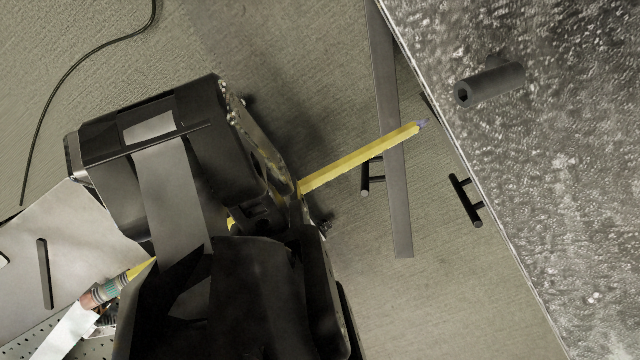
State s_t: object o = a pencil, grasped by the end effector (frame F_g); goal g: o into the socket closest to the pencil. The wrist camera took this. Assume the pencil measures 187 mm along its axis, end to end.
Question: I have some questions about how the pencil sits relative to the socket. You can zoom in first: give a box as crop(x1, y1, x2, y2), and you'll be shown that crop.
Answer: crop(360, 40, 510, 190)
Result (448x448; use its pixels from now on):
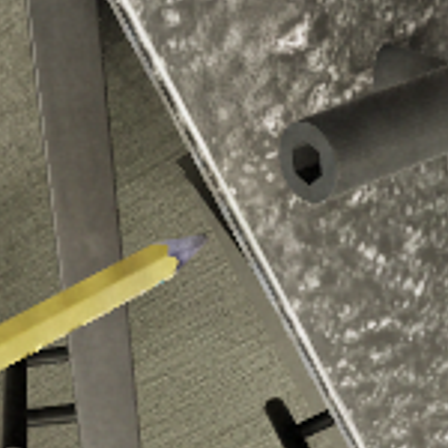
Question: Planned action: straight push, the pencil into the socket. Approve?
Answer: No. Swing the pencil's back end 5.9° up in the image and 6.1° away from the camera, pivoting on its leading end. Move the pencil 6.5 mm up in the image. Then push it straight in.
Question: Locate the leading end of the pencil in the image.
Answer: [205, 237]
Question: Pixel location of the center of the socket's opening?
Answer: [306, 162]
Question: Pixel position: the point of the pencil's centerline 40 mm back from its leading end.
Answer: [34, 328]
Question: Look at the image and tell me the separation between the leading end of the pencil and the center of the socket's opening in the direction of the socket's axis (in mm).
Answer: 25.5 mm
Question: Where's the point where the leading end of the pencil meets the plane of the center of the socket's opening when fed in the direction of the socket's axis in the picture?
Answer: [318, 193]
